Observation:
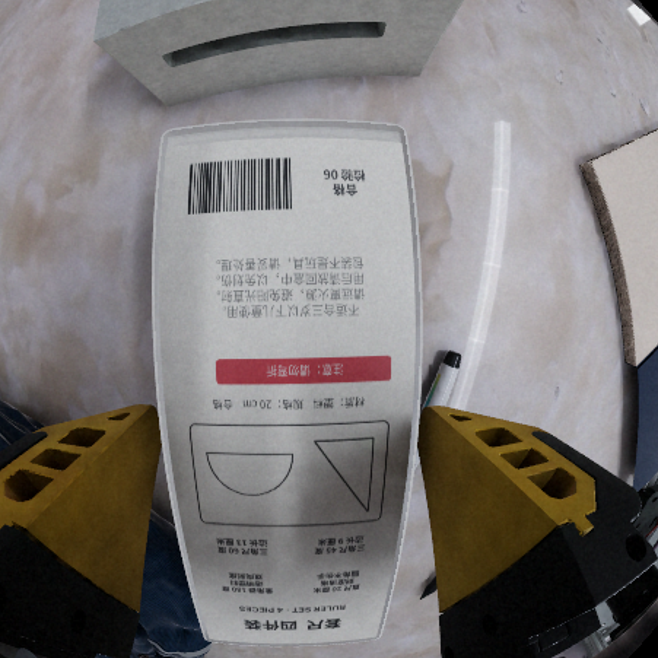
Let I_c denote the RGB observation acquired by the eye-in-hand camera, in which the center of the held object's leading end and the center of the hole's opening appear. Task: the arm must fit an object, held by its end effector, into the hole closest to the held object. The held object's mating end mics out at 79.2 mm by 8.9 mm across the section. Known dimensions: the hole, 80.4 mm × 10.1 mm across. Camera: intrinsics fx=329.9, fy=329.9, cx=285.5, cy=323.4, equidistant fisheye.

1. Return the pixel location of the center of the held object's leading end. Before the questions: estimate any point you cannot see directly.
x=284, y=123
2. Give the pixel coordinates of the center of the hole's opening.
x=272, y=37
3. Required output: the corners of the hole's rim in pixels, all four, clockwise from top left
x=160, y=55, x=387, y=22, x=382, y=37, x=170, y=68
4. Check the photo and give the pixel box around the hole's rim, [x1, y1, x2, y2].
[160, 22, 387, 68]
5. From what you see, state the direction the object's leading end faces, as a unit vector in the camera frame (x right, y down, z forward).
[-0.01, -1.00, -0.04]
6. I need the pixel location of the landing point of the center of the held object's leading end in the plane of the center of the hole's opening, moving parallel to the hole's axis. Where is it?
x=272, y=36
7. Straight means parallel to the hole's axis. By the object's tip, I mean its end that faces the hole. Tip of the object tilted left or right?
Right
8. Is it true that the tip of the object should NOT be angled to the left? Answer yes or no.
no
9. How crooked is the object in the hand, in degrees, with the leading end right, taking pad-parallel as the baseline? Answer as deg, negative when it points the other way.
-0.9
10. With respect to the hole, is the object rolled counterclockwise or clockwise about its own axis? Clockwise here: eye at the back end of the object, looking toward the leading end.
Clockwise
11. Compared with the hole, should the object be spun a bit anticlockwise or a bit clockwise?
anticlockwise
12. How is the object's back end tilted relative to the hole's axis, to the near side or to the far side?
Near side
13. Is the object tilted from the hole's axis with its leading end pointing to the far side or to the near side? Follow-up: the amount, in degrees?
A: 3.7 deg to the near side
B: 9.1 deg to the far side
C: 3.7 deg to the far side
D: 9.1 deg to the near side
B
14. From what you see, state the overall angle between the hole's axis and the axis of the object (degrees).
10.5
